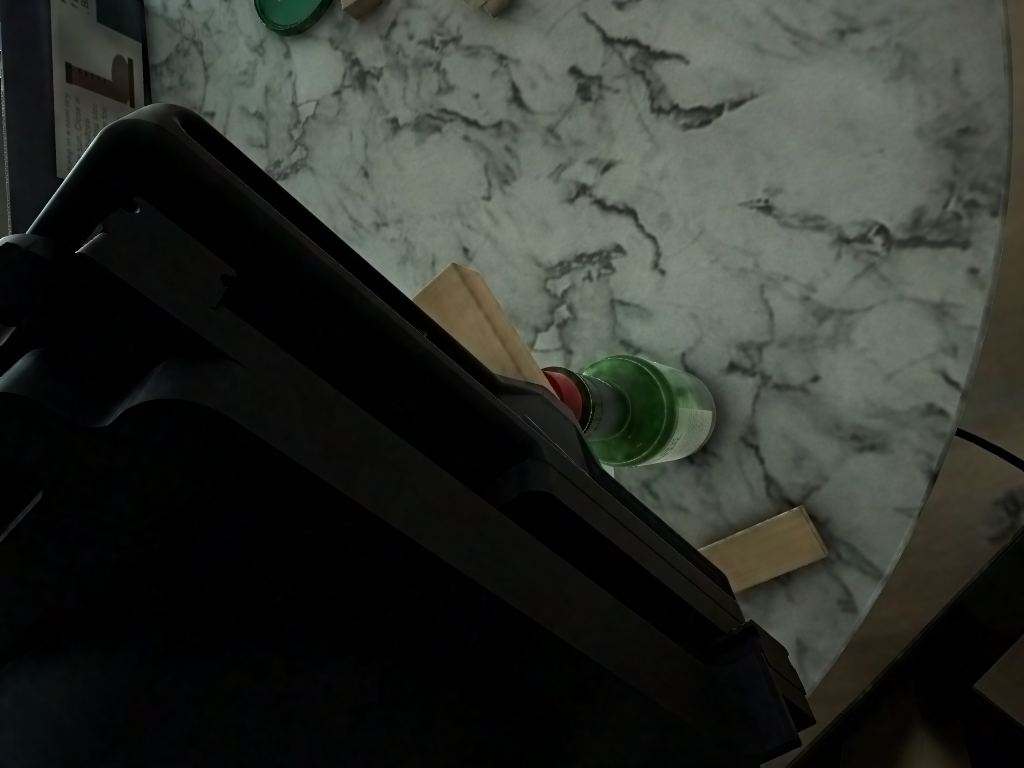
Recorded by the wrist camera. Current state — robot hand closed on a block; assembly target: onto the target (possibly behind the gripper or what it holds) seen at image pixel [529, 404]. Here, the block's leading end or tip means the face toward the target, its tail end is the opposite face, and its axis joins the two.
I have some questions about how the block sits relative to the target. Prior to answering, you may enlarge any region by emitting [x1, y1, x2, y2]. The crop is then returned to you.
[310, 200, 760, 650]
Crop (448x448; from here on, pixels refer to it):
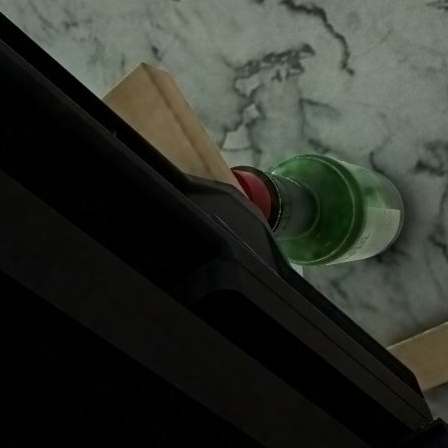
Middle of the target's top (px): [218, 203]
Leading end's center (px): [202, 205]
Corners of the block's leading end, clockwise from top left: [108, 125], [169, 71], [314, 299], [238, 349]
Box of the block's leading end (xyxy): [108, 71, 314, 349]
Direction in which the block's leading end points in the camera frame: [0.45, 0.05, 0.89]
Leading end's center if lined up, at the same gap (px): [177, 201]
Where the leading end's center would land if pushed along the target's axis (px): [241, 207]
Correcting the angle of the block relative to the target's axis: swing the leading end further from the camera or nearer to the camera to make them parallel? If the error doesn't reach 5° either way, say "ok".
ok
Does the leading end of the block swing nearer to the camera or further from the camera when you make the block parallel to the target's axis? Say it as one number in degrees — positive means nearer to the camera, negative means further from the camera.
1
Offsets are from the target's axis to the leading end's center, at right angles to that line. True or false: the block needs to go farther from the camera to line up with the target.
True
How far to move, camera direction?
8 mm away from the camera.
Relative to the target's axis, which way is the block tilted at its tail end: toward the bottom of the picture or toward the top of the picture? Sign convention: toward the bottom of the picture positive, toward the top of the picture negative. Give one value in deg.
0
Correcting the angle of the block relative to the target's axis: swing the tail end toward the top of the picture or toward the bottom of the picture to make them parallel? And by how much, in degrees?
0°
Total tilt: 1°
